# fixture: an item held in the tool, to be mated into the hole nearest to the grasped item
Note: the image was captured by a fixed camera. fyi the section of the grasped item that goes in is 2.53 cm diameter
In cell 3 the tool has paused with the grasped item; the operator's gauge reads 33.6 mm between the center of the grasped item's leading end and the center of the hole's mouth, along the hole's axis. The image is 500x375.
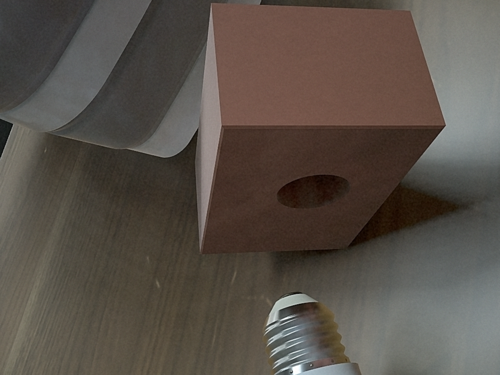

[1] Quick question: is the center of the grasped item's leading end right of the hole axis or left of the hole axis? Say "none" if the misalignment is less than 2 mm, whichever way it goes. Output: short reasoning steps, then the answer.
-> Leading end at (289, 294), hole at (313, 192)
Gap along the axis ≈ 33.6 mm
Pushed straight in, it lands at (278, 205)
Its miss has a component of 37.0 px left
Scale that way ≈ 2.77 px/mm
Offset = 37.0 / 2.77 = 13.4 mm
=> left

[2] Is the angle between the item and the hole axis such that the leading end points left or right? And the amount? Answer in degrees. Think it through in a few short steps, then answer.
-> Leading end at (289, 294)
20 mm back along its center line: (305, 352)
If it were straight, that would be at (297, 354)
The difference has a component of 8.5 px right
At about 3.09 px/mm, that's 8.5 / 3.09 = 2.8 mm
Its tail end leans asin(2.8 / 20) = 8° that way, so its leading end points left
=> left, 8 degrees

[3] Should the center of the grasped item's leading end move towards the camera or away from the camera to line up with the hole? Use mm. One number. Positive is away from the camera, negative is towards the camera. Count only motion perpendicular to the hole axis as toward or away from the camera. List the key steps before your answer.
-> Leading end at (289, 294), hole at (313, 192)
Gap along the axis ≈ 33.6 mm
Pushed straight in, it lands at (278, 205)
Its miss has a component of 8.0 px away from the camera
Scale that way ≈ 1.17 px/mm
Offset = 8.0 / 1.17 = 6.8 mm
=> -6.8

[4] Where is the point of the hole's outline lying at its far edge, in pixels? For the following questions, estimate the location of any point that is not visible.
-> (314, 207)

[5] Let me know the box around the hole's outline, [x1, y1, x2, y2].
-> [276, 174, 350, 208]

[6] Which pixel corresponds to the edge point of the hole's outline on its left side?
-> (276, 197)

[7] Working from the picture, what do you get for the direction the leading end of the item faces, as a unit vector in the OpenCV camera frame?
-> [-0.23, -0.85, 0.47]

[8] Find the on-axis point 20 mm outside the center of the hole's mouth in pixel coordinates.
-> (322, 245)

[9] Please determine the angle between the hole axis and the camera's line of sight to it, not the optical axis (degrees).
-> 64 degrees
